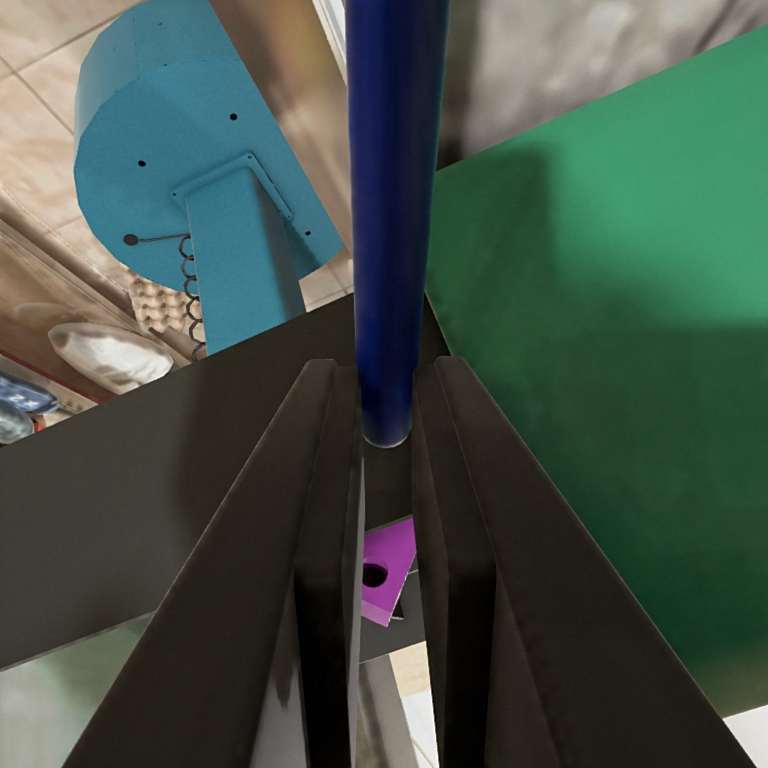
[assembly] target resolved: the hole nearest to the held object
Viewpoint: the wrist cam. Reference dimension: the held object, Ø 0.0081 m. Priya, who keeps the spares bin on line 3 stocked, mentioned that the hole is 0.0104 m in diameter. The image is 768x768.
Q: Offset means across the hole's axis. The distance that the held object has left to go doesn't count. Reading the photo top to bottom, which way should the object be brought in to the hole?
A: Toward the top
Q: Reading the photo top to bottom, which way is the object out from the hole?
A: Toward the bottom
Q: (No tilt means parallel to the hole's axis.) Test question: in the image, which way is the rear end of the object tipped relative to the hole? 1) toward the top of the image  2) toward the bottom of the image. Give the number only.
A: 1
